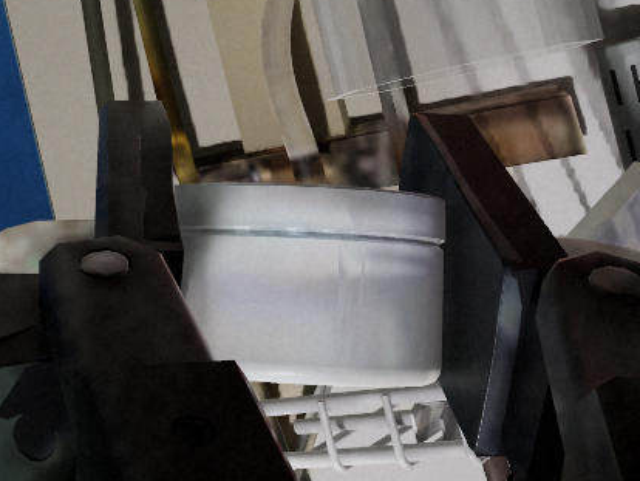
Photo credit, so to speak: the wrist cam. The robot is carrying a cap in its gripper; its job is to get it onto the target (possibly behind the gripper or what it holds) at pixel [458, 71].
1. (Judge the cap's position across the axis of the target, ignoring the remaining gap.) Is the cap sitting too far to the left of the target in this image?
Yes

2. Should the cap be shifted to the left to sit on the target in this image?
No

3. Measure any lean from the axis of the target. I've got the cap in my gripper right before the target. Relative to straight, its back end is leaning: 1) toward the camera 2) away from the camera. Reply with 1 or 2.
1

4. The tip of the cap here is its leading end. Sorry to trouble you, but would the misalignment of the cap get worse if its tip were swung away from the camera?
Yes

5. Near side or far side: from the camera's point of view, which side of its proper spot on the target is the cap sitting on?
Far side

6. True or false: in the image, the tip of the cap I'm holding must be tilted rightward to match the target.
False
